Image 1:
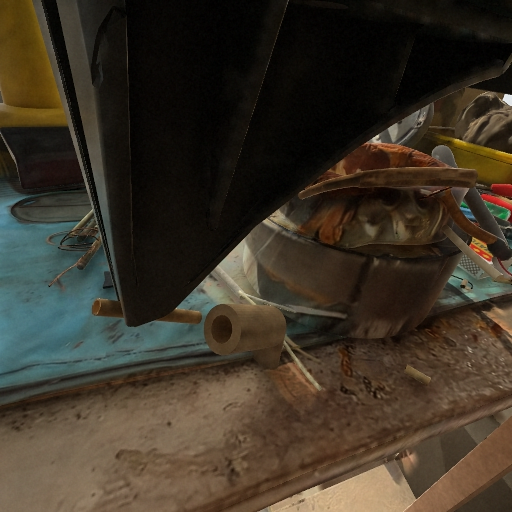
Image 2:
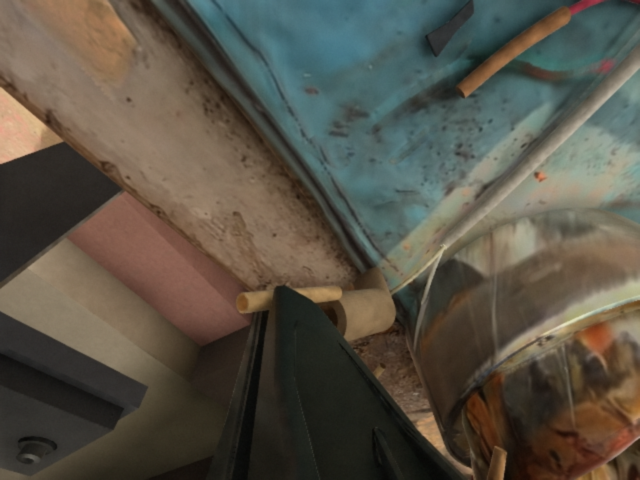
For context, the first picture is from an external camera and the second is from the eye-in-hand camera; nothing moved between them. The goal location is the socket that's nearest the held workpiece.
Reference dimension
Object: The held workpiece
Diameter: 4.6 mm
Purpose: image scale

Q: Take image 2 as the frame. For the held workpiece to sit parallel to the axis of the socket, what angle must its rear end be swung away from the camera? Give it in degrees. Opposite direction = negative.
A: 5

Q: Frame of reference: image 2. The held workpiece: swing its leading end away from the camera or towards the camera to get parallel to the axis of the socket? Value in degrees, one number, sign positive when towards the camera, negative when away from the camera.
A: 5

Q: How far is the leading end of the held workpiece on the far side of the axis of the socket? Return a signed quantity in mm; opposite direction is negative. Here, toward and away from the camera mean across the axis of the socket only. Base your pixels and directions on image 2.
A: -7.2

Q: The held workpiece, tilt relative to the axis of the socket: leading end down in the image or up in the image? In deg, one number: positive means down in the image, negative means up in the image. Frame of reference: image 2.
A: -1

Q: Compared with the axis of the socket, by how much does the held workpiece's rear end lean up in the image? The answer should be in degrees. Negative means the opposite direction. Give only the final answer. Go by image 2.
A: -1

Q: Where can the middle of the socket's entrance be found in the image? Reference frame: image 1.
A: [221, 329]

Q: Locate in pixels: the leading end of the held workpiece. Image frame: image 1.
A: [197, 317]

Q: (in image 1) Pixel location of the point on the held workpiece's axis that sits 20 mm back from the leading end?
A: [149, 312]

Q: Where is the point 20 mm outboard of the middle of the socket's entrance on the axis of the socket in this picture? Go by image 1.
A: [174, 332]

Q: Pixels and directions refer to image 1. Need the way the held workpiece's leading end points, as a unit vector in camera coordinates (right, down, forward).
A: [0.58, 0.24, 0.77]

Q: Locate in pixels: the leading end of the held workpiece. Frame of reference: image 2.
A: [336, 292]

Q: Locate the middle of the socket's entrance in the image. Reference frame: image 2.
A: [326, 319]

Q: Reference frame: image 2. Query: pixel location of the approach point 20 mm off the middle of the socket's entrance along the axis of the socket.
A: [279, 328]

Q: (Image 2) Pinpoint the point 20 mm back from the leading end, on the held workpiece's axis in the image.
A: [292, 297]

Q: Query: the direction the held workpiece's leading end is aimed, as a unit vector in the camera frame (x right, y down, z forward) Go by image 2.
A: [0.62, 0.08, 0.78]

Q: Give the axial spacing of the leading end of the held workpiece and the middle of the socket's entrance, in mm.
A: 1.6

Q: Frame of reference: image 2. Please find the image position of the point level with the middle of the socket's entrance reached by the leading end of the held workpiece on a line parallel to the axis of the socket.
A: [339, 292]

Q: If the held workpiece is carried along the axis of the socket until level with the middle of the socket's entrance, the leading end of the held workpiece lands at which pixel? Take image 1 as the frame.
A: [200, 317]
